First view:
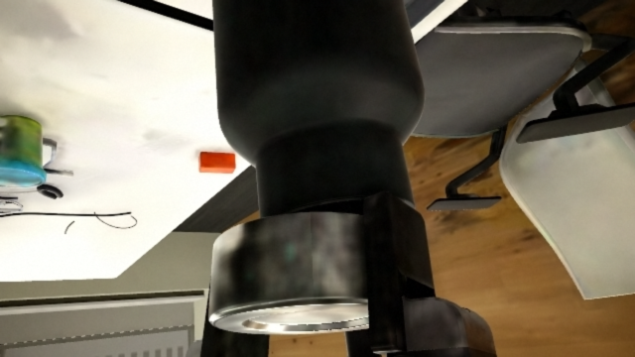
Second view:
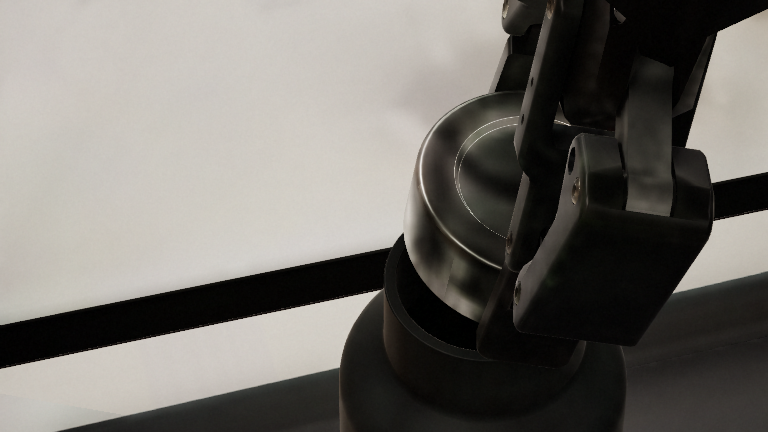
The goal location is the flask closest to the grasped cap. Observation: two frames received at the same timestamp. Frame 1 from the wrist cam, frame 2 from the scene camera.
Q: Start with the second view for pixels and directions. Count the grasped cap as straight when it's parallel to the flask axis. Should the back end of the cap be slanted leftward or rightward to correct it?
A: It should be slanted leftward.
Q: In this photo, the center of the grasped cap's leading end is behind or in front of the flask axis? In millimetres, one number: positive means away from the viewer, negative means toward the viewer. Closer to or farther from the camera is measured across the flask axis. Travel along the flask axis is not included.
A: 7
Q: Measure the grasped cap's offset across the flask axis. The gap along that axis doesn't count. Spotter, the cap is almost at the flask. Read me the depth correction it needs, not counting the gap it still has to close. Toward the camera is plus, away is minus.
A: +7 mm
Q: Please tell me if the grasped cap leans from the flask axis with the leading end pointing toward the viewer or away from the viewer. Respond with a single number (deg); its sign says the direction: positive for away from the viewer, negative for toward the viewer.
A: 0.5
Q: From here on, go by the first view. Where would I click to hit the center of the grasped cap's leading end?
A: (309, 246)
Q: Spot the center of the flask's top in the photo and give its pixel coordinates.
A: (338, 221)
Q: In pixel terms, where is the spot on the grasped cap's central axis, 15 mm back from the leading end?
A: (311, 297)
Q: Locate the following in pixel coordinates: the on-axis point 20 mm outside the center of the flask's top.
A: (347, 286)
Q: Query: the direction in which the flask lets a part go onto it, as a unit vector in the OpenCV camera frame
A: [-0.13, -0.93, 0.34]
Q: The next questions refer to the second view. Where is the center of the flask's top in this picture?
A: (487, 278)
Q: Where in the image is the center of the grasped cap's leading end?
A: (522, 238)
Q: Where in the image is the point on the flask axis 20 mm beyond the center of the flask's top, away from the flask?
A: (489, 224)
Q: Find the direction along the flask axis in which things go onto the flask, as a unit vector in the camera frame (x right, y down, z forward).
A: [0.00, 0.64, 0.77]
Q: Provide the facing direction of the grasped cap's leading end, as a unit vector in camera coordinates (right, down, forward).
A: [-0.14, 0.62, 0.77]
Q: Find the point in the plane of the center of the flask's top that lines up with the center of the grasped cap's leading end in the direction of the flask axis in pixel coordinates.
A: (520, 258)
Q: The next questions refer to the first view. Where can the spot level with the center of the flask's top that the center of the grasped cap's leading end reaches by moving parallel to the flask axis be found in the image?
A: (306, 223)
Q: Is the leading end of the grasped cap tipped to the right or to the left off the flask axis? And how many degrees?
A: 4.1 degrees right
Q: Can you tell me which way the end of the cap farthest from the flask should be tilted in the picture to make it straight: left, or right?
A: Right
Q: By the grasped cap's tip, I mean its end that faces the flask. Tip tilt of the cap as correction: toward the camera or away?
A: As correction, the tip should be tilted 6.8° toward the camera.
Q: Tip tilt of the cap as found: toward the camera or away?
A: As found, the tip is tilted 6.8° away from the camera.
